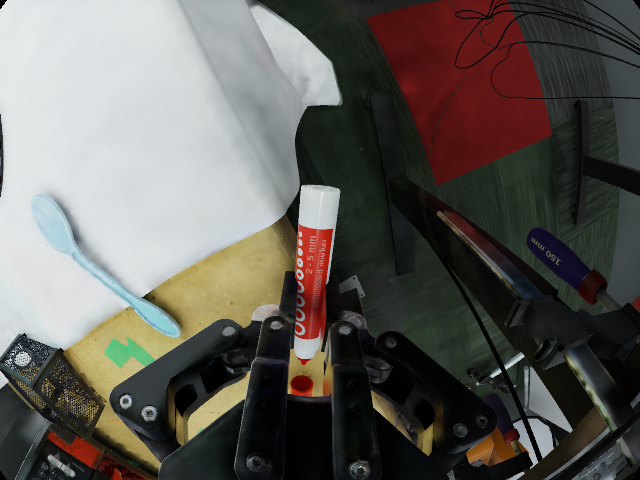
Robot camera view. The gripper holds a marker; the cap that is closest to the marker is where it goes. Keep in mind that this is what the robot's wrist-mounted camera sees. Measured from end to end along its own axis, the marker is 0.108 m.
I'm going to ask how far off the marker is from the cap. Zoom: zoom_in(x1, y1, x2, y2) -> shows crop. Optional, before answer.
zoom_in(250, 330, 350, 430)
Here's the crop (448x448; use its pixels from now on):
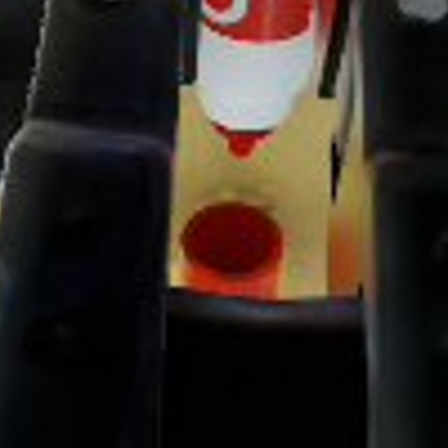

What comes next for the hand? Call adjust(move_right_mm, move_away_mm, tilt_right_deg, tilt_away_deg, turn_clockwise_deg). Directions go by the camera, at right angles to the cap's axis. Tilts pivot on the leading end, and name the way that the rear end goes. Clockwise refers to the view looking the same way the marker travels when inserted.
adjust(-0.3, 4.0, -1, -5, 0)

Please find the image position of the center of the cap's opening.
(232, 240)

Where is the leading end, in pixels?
(240, 149)

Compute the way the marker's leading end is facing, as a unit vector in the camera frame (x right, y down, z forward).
[-0.10, 0.94, 0.32]

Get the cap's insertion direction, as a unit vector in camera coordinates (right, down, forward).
[-0.08, 0.92, 0.39]

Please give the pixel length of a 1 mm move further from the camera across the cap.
4.9

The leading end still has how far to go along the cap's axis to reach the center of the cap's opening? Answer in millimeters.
27.7 mm

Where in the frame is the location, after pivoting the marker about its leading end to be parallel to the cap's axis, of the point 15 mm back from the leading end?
(245, 78)

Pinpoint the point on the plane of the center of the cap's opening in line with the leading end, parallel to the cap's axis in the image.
(233, 260)
